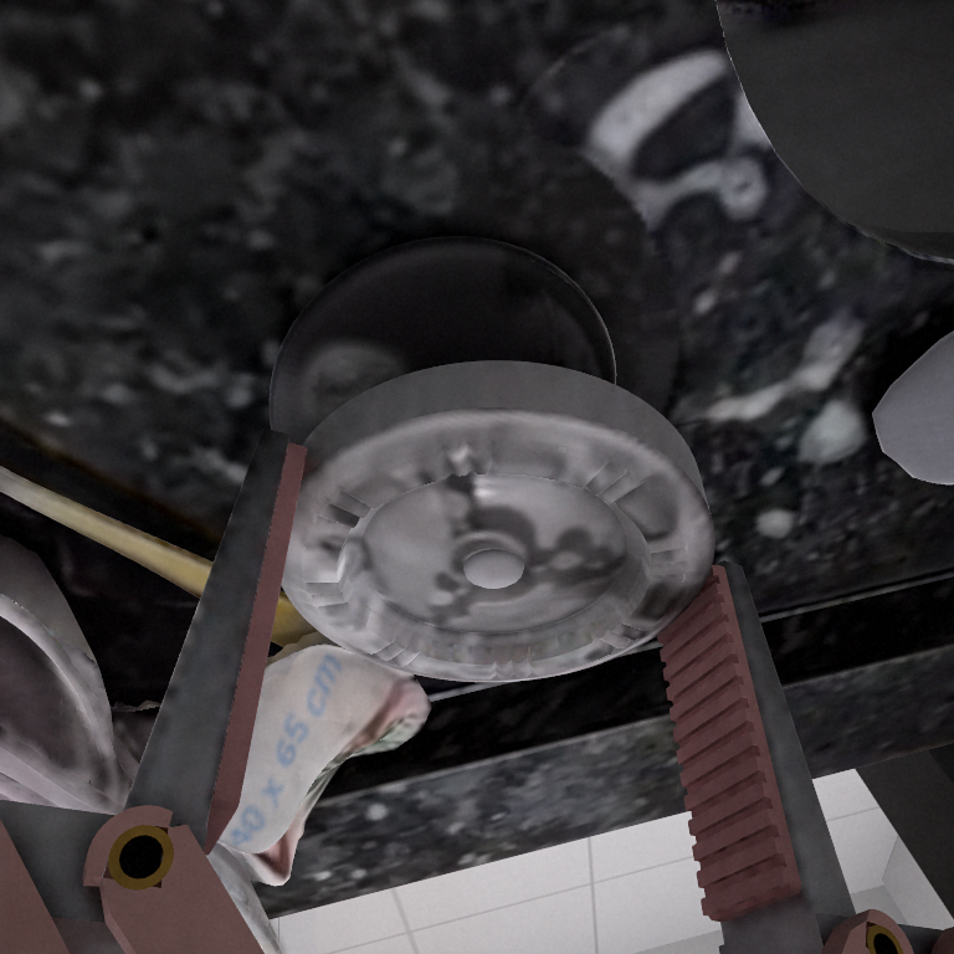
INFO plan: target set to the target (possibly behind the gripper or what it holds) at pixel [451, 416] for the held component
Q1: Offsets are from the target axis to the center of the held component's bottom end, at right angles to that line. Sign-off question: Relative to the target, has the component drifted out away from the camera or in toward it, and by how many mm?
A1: Out away from the camera, 12.6 mm
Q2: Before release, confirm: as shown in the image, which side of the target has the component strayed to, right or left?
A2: Right
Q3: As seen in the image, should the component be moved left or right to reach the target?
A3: Left
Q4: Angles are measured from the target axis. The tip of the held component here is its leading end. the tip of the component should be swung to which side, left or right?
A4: left
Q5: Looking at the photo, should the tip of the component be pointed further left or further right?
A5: It should be pointed further left.
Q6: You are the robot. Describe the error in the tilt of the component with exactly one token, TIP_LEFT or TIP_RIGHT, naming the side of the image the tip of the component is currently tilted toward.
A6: TIP_RIGHT
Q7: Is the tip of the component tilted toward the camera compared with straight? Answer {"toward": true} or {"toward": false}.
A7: {"toward": true}
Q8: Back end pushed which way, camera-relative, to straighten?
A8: Toward the camera.
